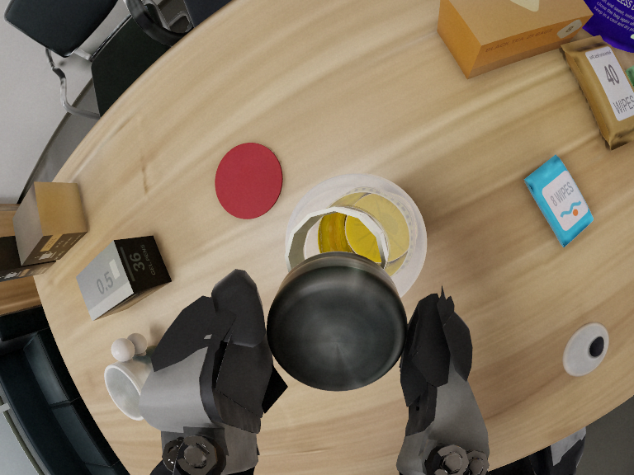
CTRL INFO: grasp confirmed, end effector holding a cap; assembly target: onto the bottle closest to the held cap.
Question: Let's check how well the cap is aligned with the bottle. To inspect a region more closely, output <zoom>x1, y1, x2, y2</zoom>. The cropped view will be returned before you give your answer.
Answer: <zoom>190, 155, 510, 475</zoom>
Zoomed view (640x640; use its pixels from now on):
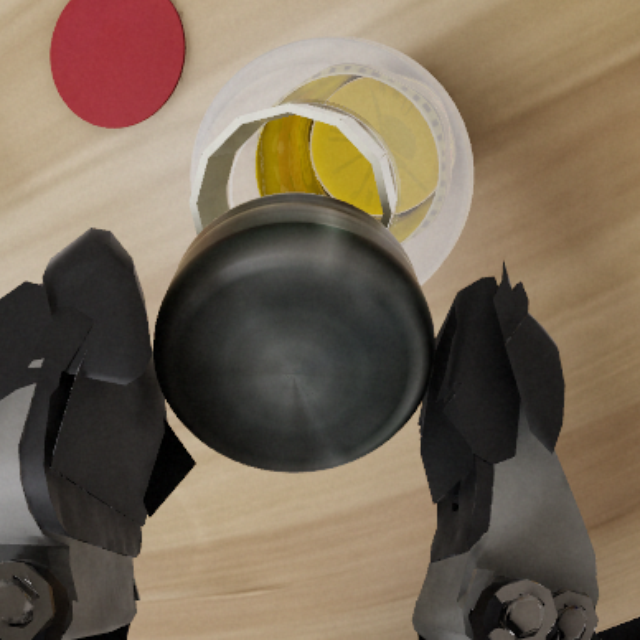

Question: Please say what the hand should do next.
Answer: Tilt the cap's back end 12° left and 8° up in the image, pivoting on its leading end. Move the cap 3.0 mm left and 16.4 mm up in the image. Then slide it straight on.

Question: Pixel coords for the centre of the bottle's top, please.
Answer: [286, 208]

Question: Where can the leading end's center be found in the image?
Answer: [295, 311]

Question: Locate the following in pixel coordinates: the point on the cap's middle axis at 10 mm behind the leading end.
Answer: [294, 340]

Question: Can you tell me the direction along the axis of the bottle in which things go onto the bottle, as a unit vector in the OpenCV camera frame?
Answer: [0.28, -0.08, 0.96]

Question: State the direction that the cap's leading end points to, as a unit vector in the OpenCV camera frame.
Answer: [0.07, -0.22, 0.97]

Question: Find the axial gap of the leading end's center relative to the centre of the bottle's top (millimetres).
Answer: 5.7 mm

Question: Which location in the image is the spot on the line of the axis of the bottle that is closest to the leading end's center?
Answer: [278, 213]

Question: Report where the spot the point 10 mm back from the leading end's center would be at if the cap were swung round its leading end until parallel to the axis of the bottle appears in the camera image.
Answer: [280, 331]
